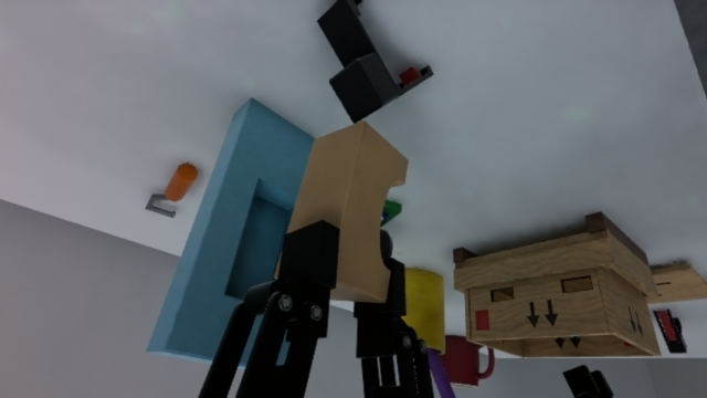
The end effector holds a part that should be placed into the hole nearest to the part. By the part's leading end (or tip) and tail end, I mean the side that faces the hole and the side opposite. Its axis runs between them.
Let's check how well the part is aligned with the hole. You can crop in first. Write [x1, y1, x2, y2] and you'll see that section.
[170, 88, 480, 398]
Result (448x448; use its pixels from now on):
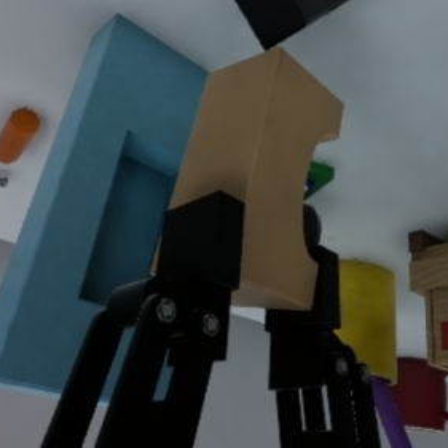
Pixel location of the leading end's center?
x=218, y=187
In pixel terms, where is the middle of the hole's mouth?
x=143, y=222
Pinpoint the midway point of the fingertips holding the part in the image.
x=257, y=237
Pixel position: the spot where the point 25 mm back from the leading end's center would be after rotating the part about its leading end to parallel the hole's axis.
x=280, y=162
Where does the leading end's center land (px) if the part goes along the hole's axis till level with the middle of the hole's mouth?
x=138, y=220
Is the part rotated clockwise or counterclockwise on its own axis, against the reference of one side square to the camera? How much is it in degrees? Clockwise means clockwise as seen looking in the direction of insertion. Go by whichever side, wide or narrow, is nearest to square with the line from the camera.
Clockwise, 31 degrees
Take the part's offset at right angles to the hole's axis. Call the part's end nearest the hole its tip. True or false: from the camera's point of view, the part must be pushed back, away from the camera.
True
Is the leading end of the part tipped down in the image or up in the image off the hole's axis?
Up
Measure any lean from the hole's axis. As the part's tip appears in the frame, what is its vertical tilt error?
Tip tilted up
